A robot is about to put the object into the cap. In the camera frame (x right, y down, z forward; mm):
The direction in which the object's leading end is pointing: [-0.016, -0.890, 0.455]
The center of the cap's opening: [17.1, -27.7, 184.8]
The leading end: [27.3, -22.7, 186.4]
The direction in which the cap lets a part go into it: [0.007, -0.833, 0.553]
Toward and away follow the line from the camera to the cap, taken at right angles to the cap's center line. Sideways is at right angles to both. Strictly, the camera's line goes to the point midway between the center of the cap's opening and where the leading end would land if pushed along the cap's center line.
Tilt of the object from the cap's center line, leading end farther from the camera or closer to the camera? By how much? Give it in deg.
closer, 7°

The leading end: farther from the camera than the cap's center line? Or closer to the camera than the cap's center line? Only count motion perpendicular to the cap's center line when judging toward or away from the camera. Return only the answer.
farther

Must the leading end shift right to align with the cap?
no
